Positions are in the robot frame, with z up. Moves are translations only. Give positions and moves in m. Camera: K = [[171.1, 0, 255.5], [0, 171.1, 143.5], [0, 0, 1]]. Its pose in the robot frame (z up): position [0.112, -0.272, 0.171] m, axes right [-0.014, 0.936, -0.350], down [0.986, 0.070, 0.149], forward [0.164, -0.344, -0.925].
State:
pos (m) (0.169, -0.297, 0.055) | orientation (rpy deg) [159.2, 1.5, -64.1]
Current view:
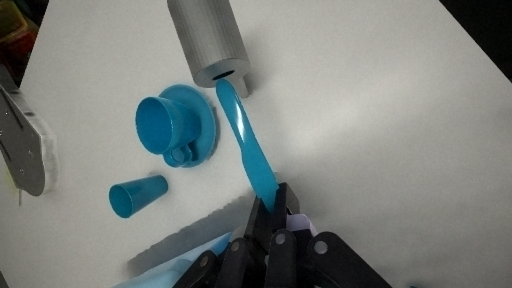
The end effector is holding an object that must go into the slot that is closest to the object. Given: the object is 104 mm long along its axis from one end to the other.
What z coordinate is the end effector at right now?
0.055

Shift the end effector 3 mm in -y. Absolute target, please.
(0.169, -0.300, 0.055)
